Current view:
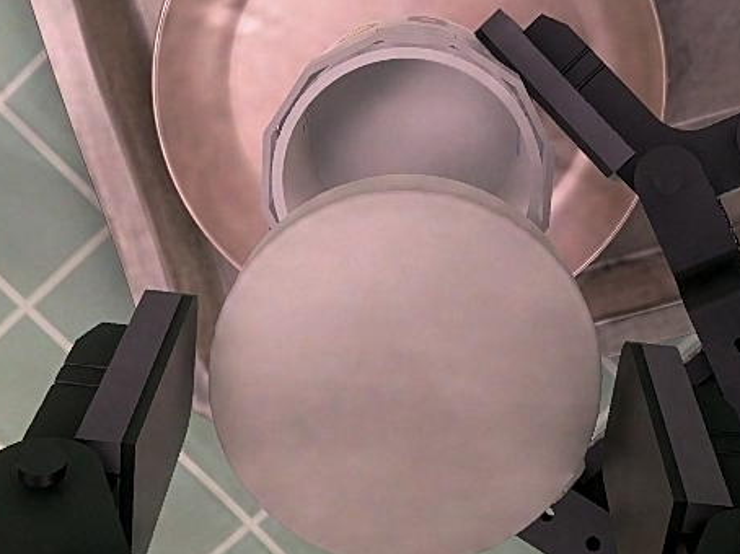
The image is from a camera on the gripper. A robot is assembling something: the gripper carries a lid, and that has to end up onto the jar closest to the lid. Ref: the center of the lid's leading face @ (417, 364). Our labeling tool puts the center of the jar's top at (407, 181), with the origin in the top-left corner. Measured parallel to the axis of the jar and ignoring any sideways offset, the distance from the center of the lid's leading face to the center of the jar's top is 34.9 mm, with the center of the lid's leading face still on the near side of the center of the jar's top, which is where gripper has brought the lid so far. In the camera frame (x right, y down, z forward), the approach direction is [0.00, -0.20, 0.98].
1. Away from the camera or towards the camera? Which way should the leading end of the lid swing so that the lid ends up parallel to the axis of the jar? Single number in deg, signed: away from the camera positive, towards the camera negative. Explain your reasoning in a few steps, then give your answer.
If it were straight, the lid would be seen about 23° from end-on
It's seen about 20° from end-on
Its back end leans 23 - 20 = 3° towards the camera, so its leading end points away from the camera
=> -3
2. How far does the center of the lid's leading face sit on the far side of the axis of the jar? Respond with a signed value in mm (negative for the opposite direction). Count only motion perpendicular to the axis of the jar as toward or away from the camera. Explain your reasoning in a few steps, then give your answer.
Leading end at (417, 364), jar at (407, 181)
Gap along the axis ≈ 34.9 mm
Pushed straight on, it lands at (418, 284)
Its miss has a component of 102.5 px away from the camera
Scale that way ≈ 5.67 px/mm
Offset = 102.5 / 5.67 = 18.1 mm
=> 18.1
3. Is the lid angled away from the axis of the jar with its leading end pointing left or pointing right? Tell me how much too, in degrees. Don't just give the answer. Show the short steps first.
Leading end at (417, 364)
10 mm back along its center line: (417, 389)
If it were straight, that would be at (417, 392)
The difference has a component of 0.1 px right
At about 7.4 px/mm, that's 0.1 / 7.4 = 0.0 mm
Its back end leans asin(0.0 / 10) = 0° that way
=> 0°
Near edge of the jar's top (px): (410, 46)
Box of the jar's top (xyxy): [272, 48, 541, 309]
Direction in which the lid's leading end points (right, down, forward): [0.00, -0.15, 0.99]
